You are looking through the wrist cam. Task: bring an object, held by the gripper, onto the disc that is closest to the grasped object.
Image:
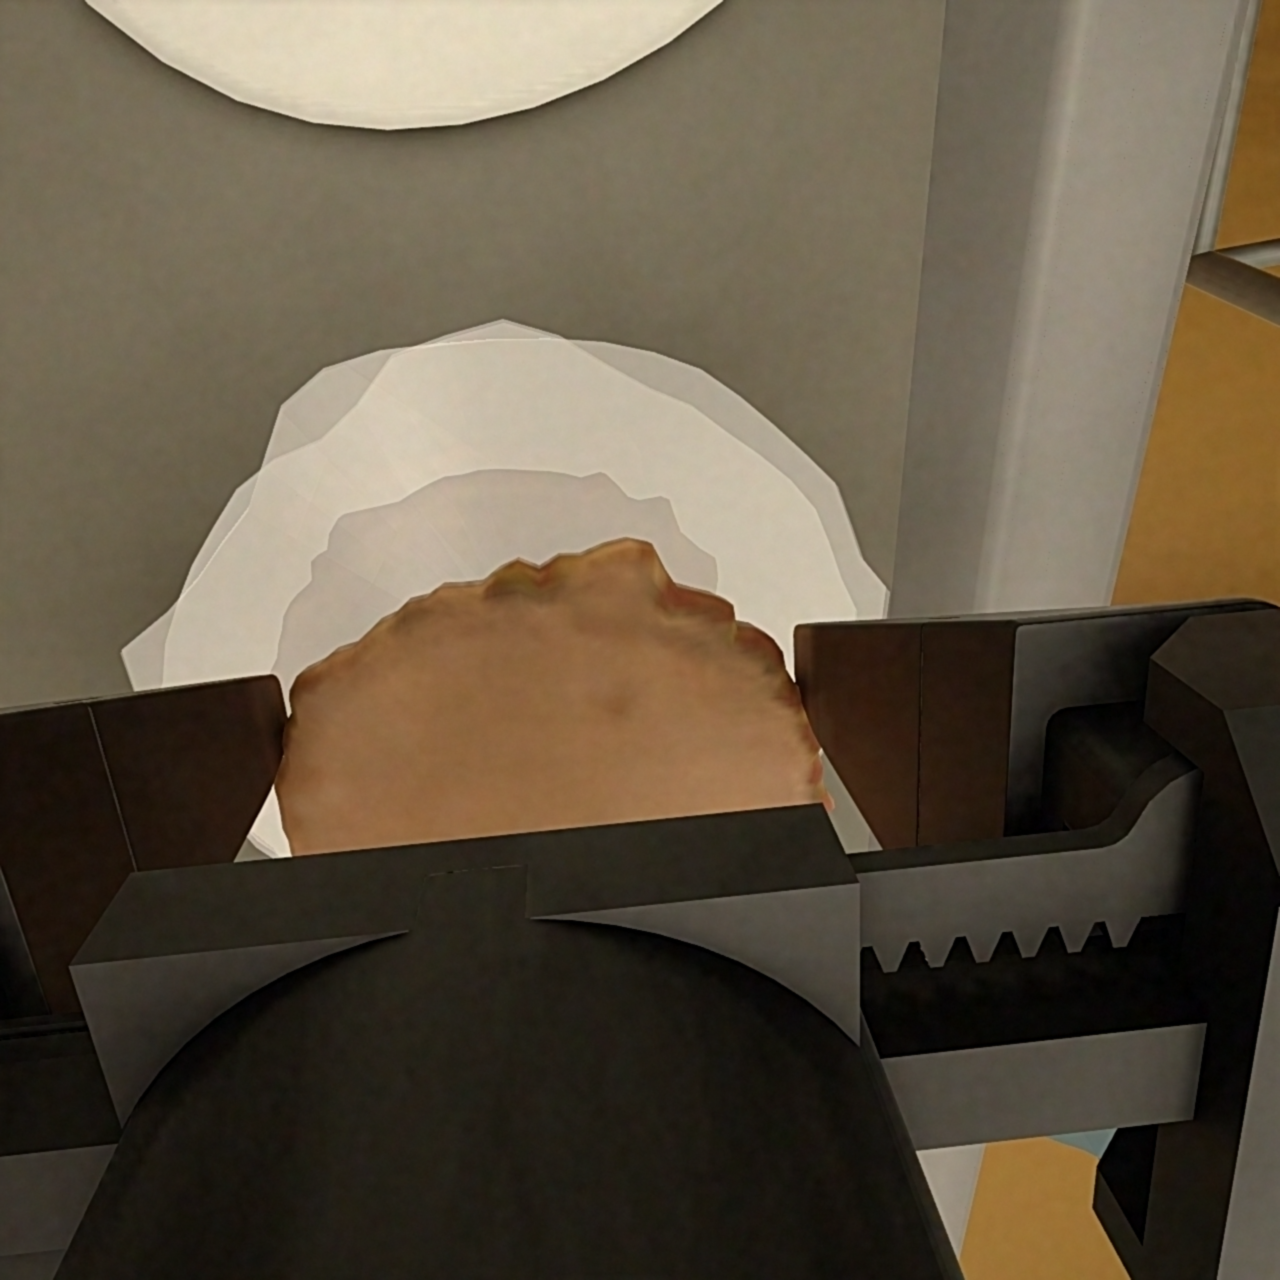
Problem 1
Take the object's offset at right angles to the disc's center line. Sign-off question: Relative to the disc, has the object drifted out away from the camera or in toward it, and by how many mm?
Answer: Out away from the camera, 5.5 mm
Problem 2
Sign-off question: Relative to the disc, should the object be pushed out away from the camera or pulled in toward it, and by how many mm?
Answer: In toward the camera, 5.5 mm
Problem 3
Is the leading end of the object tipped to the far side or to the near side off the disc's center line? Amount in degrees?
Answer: 1 deg to the far side
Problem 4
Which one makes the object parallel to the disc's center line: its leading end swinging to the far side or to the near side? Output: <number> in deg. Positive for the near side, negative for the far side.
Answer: 1
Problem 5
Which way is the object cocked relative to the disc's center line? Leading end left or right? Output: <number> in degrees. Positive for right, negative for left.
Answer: 6
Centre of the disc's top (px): [531, 684]
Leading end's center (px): [550, 784]
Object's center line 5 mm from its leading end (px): [550, 804]
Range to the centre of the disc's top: 20.0 cm
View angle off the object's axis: 41 deg
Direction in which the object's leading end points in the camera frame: [-0.08, -0.55, 0.83]
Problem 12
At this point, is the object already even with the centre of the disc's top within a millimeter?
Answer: No
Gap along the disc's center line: 21.9 mm
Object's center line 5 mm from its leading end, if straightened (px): [553, 804]
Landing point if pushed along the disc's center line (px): [535, 707]
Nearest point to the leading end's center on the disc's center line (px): [546, 760]
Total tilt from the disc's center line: 6 deg
